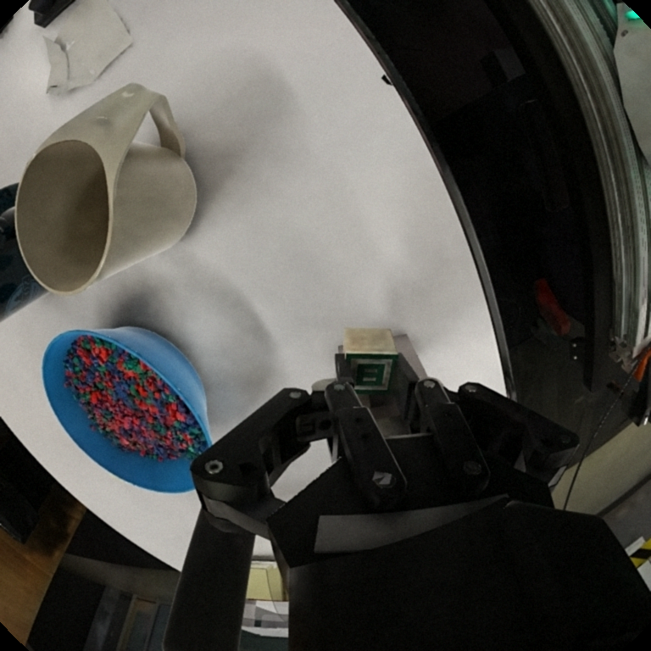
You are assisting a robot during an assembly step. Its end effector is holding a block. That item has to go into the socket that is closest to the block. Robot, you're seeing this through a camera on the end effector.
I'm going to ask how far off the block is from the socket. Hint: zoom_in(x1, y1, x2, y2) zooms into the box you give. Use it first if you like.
zoom_in(300, 320, 480, 500)
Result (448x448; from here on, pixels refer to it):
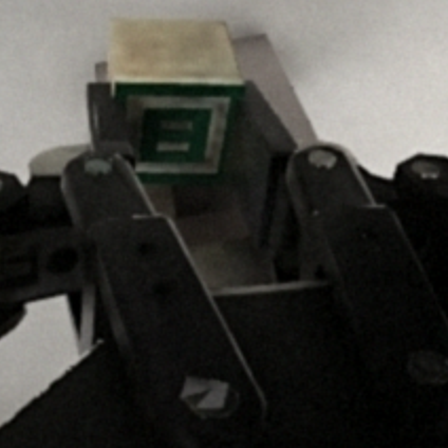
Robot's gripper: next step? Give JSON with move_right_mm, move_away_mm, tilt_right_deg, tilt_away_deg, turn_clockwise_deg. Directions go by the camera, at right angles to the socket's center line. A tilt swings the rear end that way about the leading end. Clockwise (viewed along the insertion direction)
{"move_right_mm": 15.9, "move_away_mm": -14.8, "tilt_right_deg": -13, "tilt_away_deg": 4, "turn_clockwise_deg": -1}
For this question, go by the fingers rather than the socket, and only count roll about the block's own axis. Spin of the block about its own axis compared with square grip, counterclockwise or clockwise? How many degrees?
Clockwise, 3°
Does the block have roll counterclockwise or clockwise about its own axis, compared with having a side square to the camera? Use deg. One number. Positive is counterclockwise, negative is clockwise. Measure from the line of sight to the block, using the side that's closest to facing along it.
9
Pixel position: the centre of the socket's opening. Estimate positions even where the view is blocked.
[236, 195]
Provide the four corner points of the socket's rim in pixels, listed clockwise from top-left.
[167, 168], [283, 147], [314, 223], [181, 248]
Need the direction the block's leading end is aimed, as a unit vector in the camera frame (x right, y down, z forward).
[-0.02, 0.87, 0.50]
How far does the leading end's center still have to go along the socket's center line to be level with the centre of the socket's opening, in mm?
6.2 mm
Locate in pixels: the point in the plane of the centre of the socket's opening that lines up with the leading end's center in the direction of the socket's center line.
[166, 165]
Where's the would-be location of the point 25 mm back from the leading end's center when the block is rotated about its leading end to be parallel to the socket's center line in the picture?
[149, 57]
